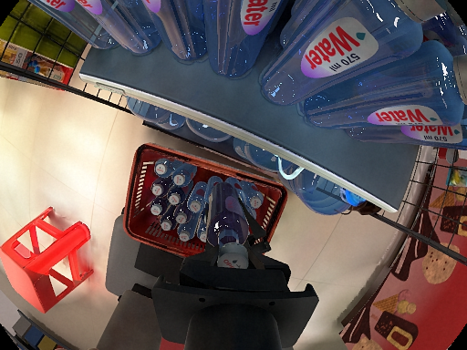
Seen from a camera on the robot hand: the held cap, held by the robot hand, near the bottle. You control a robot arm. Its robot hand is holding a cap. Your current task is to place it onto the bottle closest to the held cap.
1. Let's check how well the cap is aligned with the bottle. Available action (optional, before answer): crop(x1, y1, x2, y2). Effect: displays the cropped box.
crop(180, 190, 280, 290)
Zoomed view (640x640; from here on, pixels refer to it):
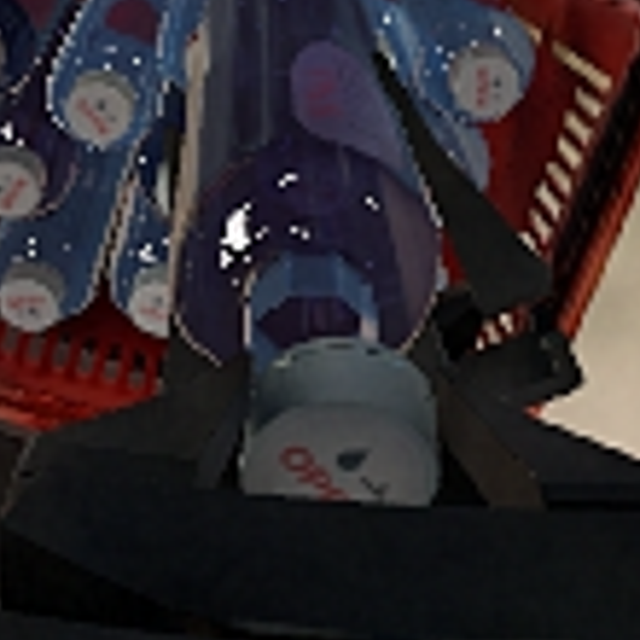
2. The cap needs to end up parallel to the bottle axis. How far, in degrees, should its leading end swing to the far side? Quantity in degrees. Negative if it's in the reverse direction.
-1.2
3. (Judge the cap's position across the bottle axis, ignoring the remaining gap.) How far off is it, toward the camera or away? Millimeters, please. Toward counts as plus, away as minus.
+2.6 mm
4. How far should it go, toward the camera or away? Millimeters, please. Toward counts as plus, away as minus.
-2.6 mm
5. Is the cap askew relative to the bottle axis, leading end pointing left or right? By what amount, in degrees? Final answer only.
right, 4.8°
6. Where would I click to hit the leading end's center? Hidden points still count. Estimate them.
[341, 414]
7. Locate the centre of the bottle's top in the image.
[311, 344]
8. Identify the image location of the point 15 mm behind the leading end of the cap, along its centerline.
[339, 464]
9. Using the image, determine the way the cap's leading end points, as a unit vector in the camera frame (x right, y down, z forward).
[0.01, -0.17, 0.99]
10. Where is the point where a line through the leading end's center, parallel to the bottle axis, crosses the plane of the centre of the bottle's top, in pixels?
[329, 331]
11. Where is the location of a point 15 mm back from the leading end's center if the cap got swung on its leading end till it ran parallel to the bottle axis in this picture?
[347, 465]
